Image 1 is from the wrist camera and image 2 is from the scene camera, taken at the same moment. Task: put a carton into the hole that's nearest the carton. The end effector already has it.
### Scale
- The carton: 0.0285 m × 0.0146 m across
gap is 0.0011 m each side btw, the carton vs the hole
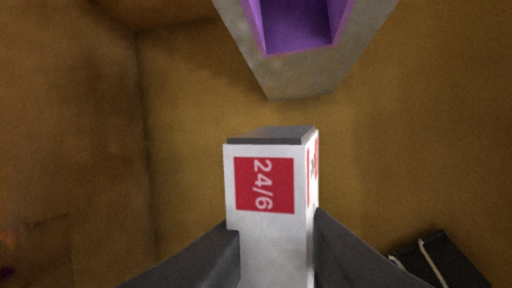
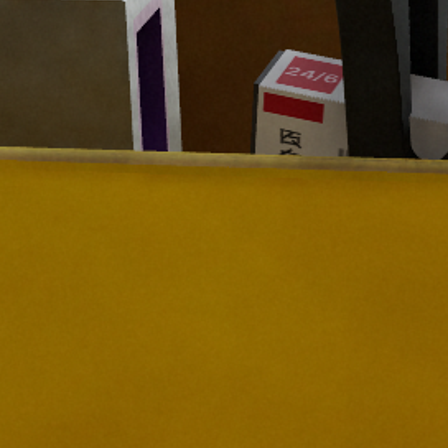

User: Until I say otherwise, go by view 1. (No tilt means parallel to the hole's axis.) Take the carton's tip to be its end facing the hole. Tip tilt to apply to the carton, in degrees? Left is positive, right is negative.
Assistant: +6°

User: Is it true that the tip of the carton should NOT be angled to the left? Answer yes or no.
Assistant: no

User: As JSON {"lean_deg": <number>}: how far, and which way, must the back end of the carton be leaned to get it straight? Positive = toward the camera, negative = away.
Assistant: {"lean_deg": 8}

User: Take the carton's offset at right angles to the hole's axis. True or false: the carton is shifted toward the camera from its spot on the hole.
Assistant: False

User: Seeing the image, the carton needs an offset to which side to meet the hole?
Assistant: The right

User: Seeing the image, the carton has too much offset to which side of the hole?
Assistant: The left
